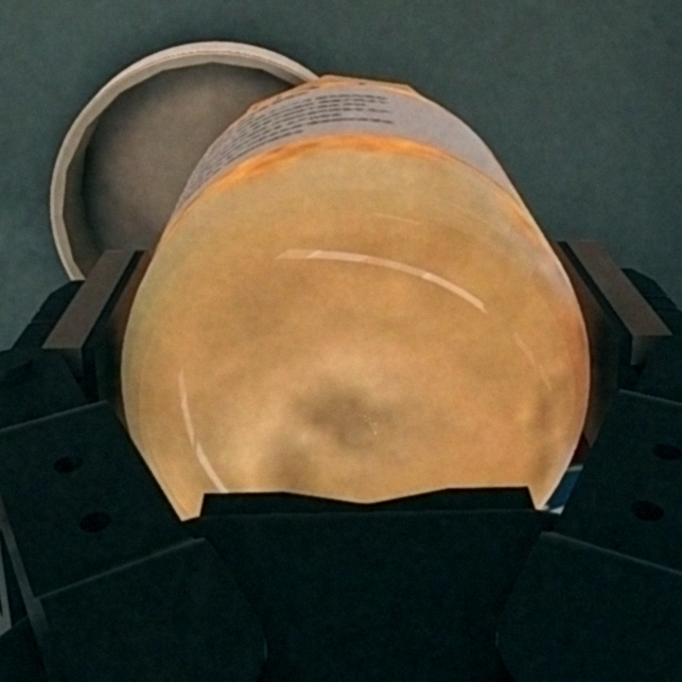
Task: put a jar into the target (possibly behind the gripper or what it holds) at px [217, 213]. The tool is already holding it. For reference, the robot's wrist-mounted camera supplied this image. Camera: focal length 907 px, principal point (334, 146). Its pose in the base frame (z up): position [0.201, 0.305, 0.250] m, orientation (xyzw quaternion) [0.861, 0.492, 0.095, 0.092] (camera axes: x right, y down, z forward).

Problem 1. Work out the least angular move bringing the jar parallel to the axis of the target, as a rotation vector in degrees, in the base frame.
[-4, 1, 0]

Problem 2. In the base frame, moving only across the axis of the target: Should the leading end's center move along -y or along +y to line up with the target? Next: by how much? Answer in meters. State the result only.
-y, 0.023 m

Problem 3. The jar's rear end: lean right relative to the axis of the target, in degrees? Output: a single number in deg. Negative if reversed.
-4

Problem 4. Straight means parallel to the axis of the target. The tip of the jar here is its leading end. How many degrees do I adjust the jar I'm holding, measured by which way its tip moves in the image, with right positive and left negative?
-4°

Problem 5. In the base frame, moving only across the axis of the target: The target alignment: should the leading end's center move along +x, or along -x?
-x

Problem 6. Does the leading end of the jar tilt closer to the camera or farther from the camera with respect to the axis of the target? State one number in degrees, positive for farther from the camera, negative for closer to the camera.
-1

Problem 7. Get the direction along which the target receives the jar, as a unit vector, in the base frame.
[0.00, 0.00, -1.00]

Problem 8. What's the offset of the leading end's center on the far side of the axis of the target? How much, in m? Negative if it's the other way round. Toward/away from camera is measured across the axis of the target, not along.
0.002

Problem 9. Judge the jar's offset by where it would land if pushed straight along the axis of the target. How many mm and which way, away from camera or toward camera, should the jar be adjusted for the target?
2 mm toward the camera.
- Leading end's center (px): (346, 221)
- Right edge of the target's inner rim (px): (368, 204)
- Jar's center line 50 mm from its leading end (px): (352, 333)
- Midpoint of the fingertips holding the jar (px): (352, 300)
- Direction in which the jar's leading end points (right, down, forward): [-0.01, -0.27, 0.96]
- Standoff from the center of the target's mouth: 0.004 m
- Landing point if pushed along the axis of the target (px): (344, 215)
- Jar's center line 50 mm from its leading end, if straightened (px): (374, 326)
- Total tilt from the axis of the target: 4 degrees
